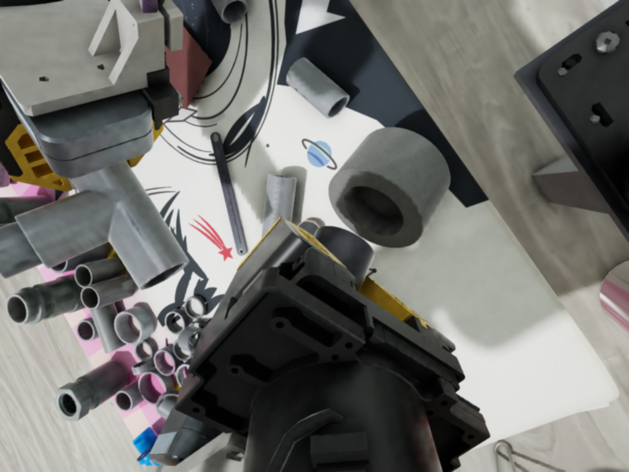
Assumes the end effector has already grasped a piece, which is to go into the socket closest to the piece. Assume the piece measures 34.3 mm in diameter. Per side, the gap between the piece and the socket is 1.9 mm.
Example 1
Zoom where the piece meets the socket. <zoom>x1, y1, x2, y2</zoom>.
<zoom>280, 140, 440, 300</zoom>
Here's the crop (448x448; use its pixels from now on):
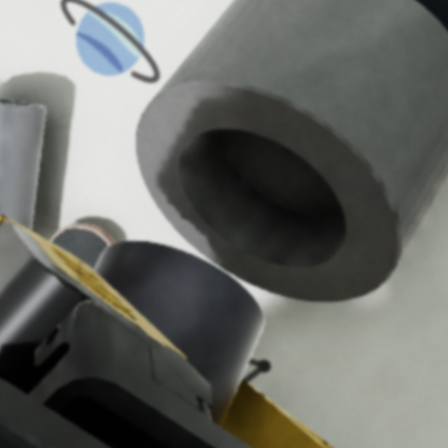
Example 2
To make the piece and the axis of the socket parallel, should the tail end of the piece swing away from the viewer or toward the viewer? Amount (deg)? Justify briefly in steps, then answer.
Leading end at (181, 291)
10 mm back along its center line: (161, 335)
If it were straight, that would be at (155, 329)
The difference has a component of 2.2 px away from the viewer
At about 2.44 px/mm, that's 2.2 / 2.44 = 0.9 mm
Its tail end leans asin(0.9 / 10) = 5° that way, so its leading end points toward the viewer
Answer: Toward, 5°
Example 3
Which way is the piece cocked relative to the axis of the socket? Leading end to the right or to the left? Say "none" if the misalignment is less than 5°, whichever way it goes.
Left
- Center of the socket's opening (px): (259, 201)
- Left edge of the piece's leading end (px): (102, 251)
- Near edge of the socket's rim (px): (294, 152)
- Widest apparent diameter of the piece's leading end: 177 px
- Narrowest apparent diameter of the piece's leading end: 74 px
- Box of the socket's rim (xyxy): [179, 128, 345, 267]
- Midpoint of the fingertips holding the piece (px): (131, 344)
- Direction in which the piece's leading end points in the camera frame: [0.42, -0.81, 0.40]
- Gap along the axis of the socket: 28.4 mm
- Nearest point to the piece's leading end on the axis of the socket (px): (191, 298)
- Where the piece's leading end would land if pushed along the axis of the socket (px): (250, 194)
